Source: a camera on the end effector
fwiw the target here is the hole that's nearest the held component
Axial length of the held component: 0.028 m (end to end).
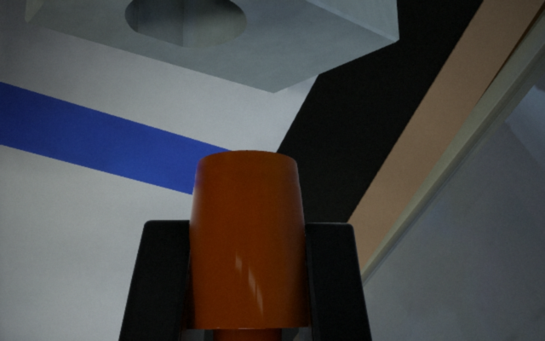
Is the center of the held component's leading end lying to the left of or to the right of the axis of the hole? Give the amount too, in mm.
9.1 mm right
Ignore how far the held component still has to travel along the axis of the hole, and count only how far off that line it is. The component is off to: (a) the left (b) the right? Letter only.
b
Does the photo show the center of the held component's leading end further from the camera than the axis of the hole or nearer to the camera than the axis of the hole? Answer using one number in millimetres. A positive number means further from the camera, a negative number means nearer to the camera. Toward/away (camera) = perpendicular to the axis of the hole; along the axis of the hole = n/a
0.2
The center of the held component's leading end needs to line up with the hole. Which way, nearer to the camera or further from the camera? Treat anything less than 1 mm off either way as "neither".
neither
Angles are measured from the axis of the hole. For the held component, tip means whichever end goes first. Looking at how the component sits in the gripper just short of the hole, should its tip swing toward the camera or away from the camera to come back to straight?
Its tip should swing 4° toward the camera.
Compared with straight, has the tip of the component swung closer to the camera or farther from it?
farther
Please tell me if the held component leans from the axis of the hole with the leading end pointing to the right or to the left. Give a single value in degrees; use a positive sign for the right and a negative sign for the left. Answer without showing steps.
1
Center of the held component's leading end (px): (247, 164)
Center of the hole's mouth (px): (187, 21)
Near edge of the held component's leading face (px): (250, 149)
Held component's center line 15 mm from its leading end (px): (247, 267)
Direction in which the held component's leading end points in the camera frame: [-0.02, -0.96, 0.27]
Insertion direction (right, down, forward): [-0.02, -0.98, 0.20]
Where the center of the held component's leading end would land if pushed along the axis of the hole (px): (245, 24)
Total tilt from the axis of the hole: 4 degrees
